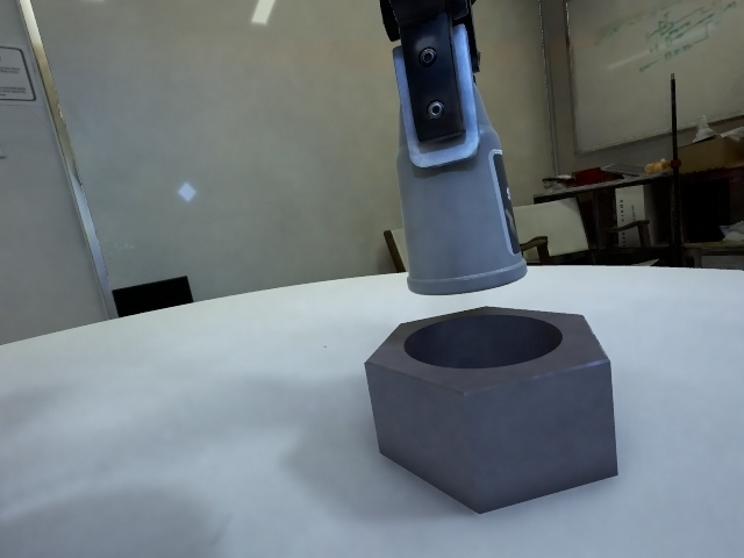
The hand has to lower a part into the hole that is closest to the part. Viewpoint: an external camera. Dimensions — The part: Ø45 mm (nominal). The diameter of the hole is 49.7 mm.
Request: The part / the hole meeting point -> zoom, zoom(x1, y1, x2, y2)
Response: zoom(300, 140, 640, 480)
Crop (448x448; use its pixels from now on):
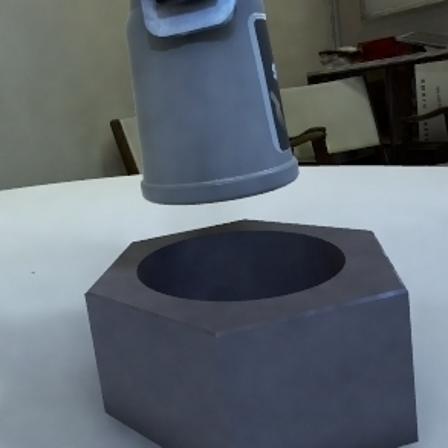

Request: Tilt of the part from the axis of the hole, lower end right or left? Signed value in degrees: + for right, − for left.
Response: 2

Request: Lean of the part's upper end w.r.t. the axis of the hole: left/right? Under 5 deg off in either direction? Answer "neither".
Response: neither

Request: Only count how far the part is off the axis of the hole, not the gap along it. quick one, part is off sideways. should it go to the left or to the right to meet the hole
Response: to the right

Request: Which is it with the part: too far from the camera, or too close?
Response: Too far from the camera, 25 mm.

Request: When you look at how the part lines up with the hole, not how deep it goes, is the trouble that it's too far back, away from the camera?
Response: Yes
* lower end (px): (218, 186)
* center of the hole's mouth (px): (234, 259)
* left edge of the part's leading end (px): (143, 197)
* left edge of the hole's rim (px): (137, 267)
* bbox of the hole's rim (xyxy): [136, 230, 344, 301]
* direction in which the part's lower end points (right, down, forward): [0.19, 0.97, 0.14]
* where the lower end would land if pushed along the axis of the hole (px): (223, 232)
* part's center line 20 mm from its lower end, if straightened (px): (209, 119)
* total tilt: 2 deg
